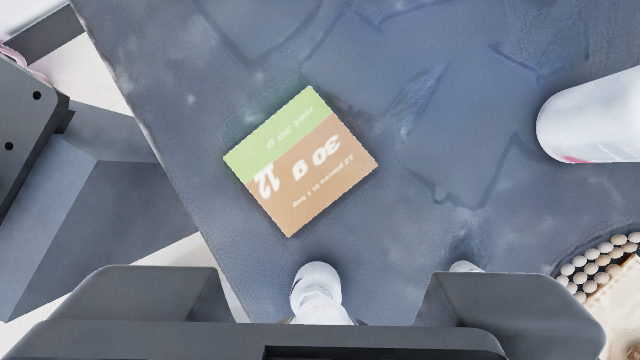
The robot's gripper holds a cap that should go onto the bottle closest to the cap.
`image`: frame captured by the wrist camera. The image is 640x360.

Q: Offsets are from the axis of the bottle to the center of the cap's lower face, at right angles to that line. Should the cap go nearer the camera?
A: No

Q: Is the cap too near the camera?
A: Yes

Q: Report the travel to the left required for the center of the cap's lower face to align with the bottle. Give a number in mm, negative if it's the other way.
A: +4.6

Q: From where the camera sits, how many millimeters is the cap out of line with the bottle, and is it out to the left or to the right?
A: 4.6 mm, to the right

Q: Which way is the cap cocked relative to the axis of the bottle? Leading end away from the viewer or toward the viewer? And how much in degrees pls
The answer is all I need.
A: 2 deg away

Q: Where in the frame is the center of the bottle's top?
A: [314, 309]

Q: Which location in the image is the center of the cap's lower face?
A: [322, 324]

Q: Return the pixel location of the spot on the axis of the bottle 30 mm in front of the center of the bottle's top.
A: [311, 337]

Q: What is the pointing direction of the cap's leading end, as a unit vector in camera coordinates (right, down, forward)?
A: [0.02, 0.01, 1.00]

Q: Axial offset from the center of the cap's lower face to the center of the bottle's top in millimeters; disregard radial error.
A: 24.4 mm

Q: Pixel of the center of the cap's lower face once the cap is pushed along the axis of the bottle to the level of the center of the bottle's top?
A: [322, 302]

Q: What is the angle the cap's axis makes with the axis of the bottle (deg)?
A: 2
